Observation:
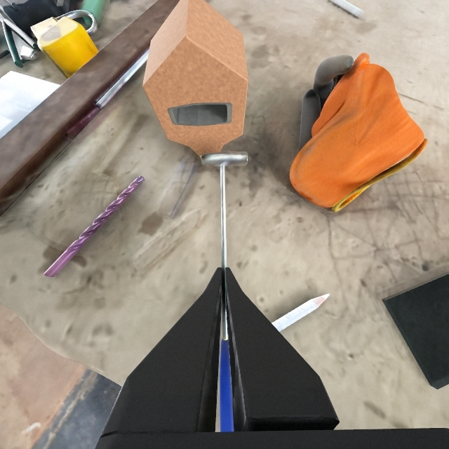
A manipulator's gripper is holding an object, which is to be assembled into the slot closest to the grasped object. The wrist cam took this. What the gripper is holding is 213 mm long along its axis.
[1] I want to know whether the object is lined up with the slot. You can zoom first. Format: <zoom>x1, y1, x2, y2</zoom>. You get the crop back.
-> <zoom>90, 70, 350, 330</zoom>
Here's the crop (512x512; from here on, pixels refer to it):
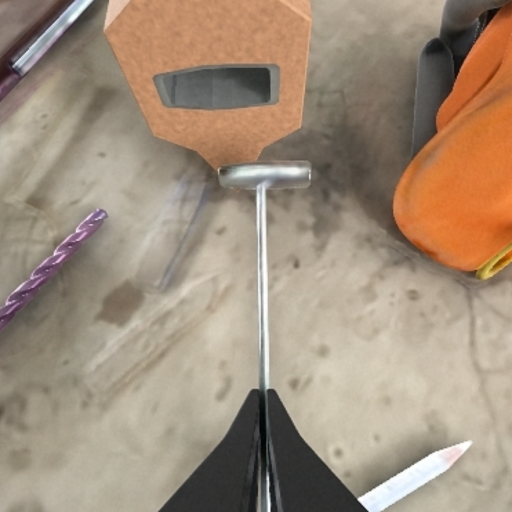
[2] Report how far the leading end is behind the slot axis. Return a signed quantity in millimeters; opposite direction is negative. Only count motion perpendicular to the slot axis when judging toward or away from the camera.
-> 12.5
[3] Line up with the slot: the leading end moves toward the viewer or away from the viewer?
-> toward
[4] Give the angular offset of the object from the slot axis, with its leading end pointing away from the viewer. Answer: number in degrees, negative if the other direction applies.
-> -9
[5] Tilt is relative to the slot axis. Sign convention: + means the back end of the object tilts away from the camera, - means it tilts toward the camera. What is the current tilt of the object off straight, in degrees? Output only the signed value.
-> +9
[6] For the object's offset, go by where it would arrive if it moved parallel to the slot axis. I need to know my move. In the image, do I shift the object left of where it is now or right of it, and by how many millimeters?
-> Left of it, 18.6 mm
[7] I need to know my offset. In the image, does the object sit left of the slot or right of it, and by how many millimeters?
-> Right of it, 18.6 mm
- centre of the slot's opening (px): [218, 88]
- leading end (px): [264, 162]
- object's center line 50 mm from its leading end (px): [267, 278]
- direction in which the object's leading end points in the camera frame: [-0.02, -0.99, 0.14]
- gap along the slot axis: 24.0 mm
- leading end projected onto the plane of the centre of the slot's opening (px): [262, 119]
